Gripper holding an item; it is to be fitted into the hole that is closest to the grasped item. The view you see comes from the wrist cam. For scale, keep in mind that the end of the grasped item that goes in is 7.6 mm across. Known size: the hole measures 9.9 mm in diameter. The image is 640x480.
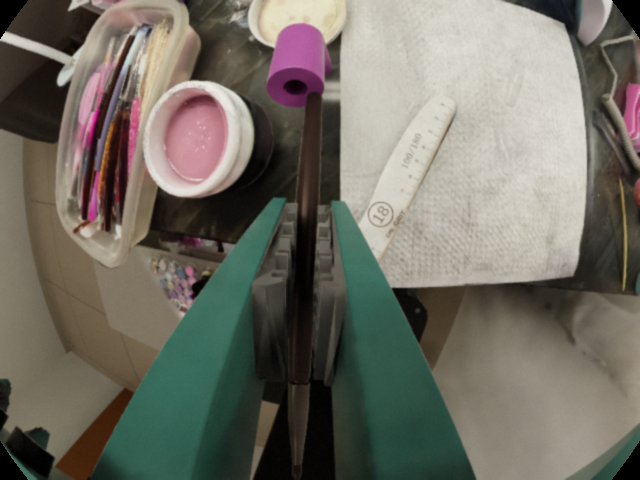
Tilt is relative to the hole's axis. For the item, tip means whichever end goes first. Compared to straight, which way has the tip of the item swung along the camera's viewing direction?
Toward the camera

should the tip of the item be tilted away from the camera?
yes

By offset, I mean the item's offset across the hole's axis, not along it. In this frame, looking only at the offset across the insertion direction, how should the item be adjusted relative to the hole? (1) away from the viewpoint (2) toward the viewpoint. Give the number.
2

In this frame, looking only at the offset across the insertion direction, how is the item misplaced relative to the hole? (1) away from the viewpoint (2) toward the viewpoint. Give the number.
1

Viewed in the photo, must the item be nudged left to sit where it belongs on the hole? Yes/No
Yes

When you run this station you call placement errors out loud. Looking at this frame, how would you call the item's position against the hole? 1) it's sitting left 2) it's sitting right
2

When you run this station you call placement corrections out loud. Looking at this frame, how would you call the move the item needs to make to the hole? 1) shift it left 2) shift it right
1
